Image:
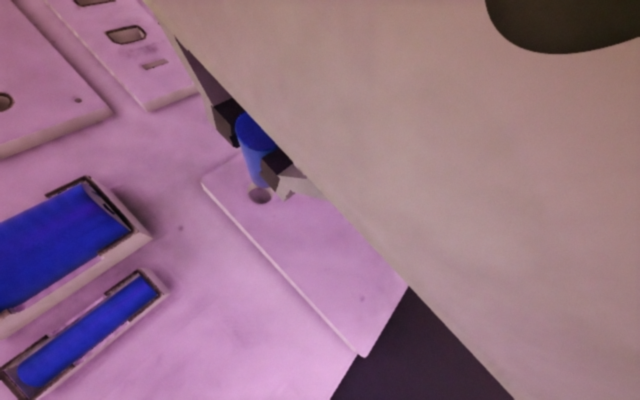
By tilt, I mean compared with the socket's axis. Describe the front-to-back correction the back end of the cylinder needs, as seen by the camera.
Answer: Leaning away from the camera

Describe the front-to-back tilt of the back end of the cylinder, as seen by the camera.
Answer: Leaning toward the camera

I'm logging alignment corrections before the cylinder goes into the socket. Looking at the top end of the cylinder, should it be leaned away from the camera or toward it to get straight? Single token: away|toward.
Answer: away

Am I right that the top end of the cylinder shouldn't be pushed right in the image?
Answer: No

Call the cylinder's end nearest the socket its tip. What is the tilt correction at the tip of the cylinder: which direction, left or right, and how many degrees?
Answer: Left, 6°

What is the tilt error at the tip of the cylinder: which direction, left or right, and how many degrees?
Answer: Right, 6°
